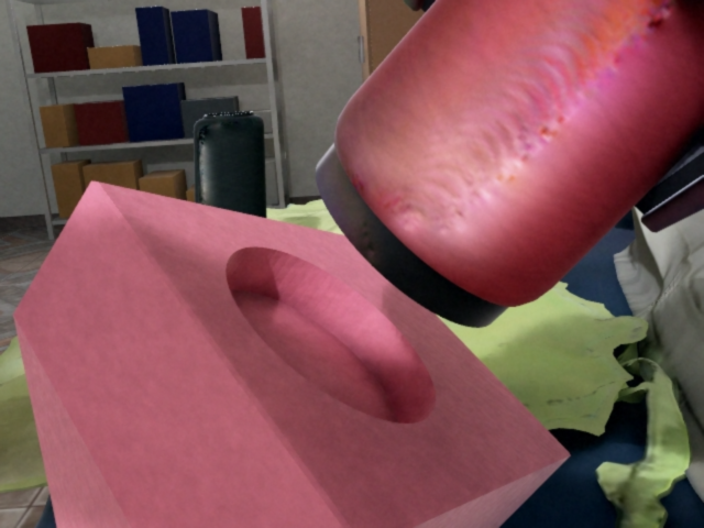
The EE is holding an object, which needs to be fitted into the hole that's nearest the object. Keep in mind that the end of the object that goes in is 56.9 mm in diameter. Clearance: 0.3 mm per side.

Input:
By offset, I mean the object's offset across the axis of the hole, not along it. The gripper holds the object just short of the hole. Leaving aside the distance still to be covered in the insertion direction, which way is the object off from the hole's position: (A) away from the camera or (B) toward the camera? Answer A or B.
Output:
A

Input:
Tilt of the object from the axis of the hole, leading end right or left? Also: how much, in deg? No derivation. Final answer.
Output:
4.8° left

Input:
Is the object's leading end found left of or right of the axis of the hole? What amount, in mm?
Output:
0.5 mm right

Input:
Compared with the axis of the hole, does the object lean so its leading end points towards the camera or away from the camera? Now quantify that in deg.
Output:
7.6° away

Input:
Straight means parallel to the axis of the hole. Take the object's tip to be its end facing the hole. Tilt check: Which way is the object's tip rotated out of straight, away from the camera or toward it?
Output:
The tip is rotated 7.6° away from the camera.

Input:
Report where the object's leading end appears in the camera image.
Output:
(409, 236)

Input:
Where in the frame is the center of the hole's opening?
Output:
(335, 328)

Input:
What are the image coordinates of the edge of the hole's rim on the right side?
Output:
(434, 406)

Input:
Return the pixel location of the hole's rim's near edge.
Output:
(299, 373)

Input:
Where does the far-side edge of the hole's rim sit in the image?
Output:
(361, 295)

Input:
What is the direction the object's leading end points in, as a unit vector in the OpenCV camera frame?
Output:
[-0.61, 0.67, 0.43]

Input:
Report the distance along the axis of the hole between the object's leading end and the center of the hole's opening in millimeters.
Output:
27.3 mm

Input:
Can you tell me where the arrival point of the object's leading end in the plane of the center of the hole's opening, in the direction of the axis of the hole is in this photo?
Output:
(338, 327)

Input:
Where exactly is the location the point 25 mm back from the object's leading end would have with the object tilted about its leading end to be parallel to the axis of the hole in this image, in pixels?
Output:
(482, 144)
